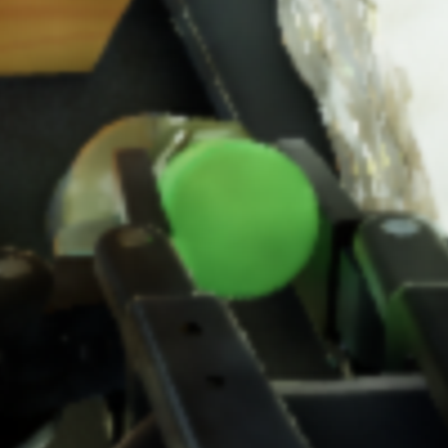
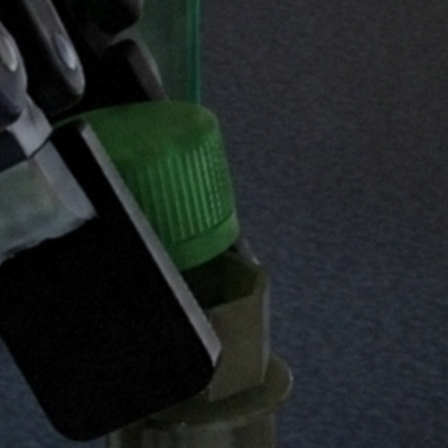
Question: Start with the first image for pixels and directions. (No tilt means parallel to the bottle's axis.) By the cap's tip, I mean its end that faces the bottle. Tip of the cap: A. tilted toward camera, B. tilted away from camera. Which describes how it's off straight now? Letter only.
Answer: B
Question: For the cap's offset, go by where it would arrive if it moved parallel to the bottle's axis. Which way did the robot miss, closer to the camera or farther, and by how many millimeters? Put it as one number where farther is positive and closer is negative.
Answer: -3 mm
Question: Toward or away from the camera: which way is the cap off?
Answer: Toward the camera
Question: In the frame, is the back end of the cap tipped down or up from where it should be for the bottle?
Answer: down
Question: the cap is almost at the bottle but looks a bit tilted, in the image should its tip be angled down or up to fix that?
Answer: its tip should be angled down.
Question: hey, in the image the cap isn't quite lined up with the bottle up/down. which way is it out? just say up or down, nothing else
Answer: down
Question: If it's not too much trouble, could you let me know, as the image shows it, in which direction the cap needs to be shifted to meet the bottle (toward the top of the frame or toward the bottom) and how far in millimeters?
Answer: Toward the top of the frame, 6 mm
